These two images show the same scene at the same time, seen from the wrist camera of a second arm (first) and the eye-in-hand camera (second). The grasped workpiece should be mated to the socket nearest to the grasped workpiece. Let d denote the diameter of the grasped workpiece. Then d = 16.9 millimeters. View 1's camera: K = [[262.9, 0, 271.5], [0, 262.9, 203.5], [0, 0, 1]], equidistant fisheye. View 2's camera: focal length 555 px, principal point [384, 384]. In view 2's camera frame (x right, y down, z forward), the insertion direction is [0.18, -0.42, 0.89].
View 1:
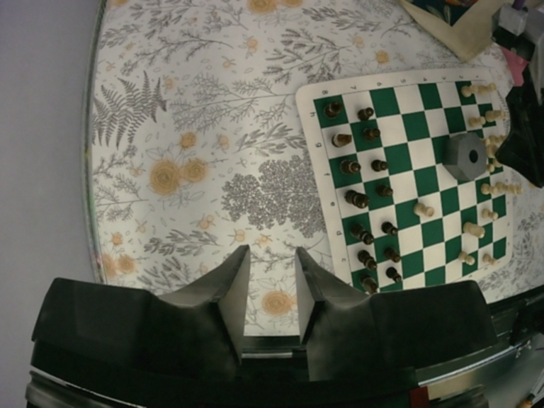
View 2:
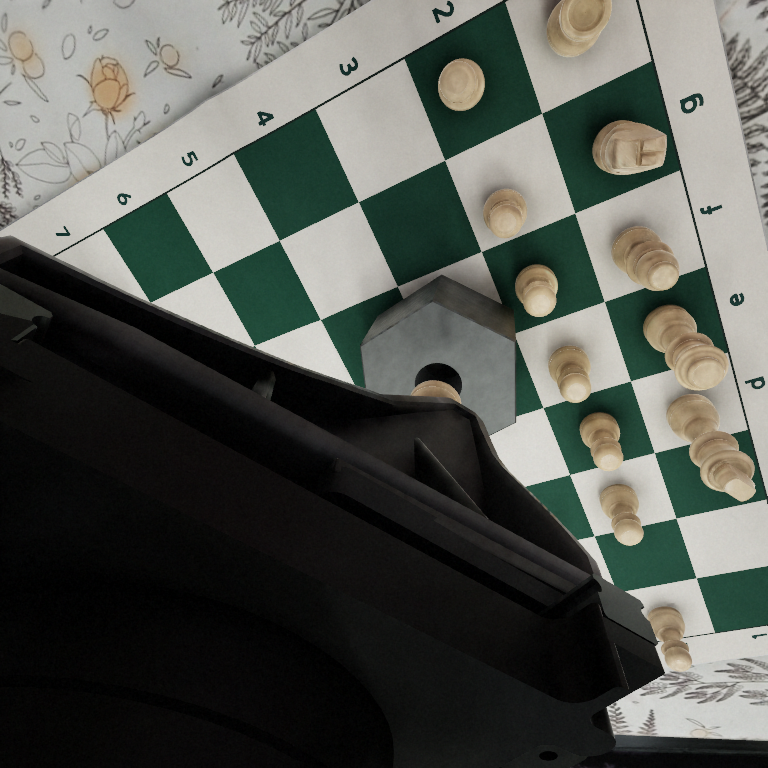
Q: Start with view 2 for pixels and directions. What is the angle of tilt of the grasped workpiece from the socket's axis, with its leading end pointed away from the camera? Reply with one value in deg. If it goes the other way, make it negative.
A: -1
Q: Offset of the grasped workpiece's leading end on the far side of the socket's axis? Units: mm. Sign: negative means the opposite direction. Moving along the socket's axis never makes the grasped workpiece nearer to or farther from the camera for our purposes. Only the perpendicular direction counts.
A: -7.6
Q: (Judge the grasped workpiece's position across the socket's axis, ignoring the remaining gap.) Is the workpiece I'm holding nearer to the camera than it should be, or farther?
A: It's nearer than it should be.
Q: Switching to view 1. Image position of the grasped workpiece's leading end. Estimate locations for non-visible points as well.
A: [490, 150]
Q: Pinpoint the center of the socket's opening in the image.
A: [473, 156]
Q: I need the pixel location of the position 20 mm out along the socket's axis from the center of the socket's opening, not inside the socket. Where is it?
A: [483, 156]
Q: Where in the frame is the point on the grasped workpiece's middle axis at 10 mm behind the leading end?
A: [495, 150]
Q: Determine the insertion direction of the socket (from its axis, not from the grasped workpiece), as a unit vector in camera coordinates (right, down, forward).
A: [0.00, -0.14, 0.99]
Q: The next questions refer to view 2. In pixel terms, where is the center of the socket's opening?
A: [438, 384]
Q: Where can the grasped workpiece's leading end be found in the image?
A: [435, 403]
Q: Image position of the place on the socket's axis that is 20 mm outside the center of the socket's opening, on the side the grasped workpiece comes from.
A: [432, 409]
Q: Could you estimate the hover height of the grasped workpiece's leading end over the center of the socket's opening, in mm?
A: 29.7 mm
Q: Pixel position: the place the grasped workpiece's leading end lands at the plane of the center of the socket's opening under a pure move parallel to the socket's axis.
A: [443, 366]
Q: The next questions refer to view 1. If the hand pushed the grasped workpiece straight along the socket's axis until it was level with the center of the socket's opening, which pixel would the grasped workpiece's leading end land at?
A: [475, 151]
